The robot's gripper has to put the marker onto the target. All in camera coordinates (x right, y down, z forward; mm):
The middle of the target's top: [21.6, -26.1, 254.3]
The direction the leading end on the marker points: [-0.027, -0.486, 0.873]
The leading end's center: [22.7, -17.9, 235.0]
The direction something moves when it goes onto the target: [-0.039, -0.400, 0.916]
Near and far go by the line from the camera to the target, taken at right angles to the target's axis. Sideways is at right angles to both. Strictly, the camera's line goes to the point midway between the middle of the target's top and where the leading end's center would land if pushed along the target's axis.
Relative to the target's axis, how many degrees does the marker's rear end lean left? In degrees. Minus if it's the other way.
2.7
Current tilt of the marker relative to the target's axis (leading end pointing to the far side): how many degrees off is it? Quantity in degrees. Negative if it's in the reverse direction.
-4.9
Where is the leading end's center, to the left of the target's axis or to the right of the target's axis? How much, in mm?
0 mm
